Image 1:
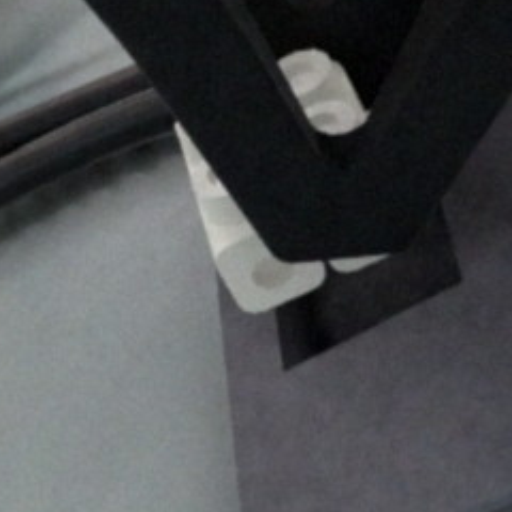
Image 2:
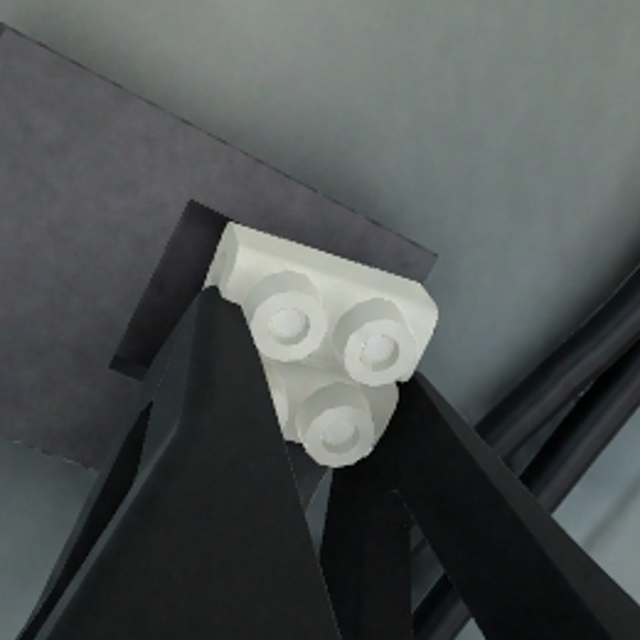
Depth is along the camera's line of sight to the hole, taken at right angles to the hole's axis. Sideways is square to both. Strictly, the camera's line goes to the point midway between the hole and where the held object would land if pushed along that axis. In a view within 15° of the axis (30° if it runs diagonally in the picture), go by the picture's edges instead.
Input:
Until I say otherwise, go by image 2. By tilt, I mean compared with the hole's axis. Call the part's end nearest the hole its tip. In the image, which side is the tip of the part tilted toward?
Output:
Right
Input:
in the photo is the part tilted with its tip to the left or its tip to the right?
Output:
right
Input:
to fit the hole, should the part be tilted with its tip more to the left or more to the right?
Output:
left
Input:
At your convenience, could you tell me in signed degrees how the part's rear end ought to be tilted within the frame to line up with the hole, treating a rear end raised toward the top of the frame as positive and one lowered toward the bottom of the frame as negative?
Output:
+13°
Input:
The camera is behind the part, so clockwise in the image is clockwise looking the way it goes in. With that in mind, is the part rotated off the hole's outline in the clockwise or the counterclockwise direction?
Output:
It's rotated off in the counterclockwise direction.
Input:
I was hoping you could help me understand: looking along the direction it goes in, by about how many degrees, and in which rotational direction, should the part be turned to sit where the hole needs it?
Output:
8° clockwise
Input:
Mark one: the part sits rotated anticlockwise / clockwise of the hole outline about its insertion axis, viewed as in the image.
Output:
anticlockwise
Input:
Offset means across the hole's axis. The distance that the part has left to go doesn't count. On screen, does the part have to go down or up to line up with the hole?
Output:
Down
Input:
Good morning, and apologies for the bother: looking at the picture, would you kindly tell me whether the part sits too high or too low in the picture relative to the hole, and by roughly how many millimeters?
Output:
Too high, by 1 mm
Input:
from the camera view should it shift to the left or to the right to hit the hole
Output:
to the left
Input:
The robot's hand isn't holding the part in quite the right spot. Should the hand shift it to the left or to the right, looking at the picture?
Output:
It should shift it to the left.
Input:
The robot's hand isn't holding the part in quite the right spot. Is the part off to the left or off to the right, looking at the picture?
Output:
It's off to the right.
